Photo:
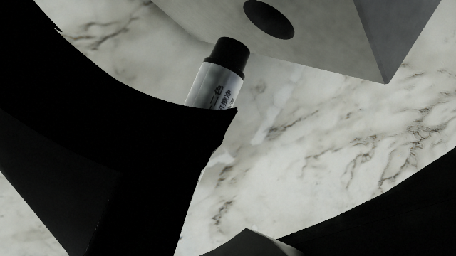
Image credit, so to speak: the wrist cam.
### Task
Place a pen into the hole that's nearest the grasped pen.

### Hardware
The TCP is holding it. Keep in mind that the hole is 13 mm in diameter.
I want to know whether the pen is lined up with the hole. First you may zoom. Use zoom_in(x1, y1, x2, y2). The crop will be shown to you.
zoom_in(160, 0, 320, 160)
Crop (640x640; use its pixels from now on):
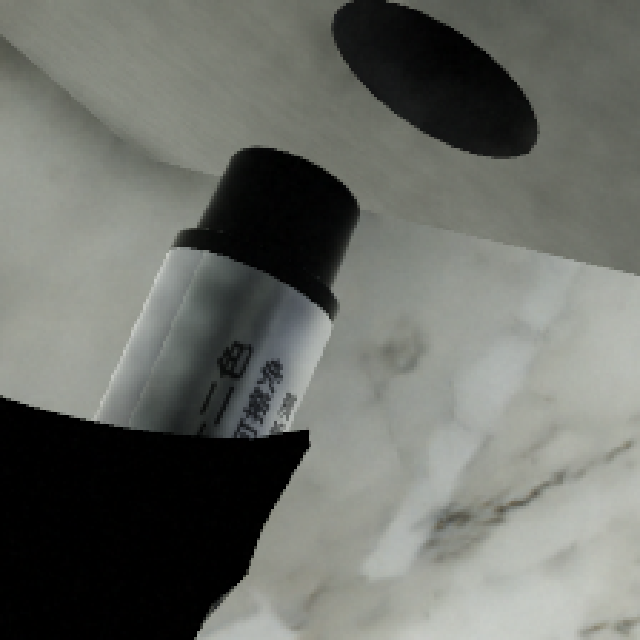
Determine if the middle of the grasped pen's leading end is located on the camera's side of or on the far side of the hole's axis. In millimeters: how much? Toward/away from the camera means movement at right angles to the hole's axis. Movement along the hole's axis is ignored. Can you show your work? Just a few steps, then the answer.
Leading end at (298, 183), hole at (433, 84)
Gap along the axis ≈ 6.3 mm
Pushed straight in, it lands at (351, 96)
Its miss has a component of 55.5 px away from the camera
Scale that way ≈ 6.86 px/mm
Offset = 55.5 / 6.86 = 8.1 mm
=> far side, 8.1 mm
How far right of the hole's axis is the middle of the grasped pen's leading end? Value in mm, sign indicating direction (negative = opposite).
-3.7
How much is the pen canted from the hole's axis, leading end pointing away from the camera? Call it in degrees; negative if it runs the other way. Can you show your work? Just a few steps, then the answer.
If it were straight, the pen would be seen about 75° from end-on
It's seen about 69° from end-on
Its tail end leans 75 - 69 = 6° towards the camera, so its leading end points away from the camera
=> 6
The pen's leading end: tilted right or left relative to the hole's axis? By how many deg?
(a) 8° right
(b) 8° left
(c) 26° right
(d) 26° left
b
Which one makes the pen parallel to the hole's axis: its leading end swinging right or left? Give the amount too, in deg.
right, 8°
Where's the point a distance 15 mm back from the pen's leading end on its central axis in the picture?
(202, 400)
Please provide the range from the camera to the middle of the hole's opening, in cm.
6.0 cm
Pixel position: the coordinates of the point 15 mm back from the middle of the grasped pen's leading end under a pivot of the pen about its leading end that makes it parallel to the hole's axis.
(172, 386)
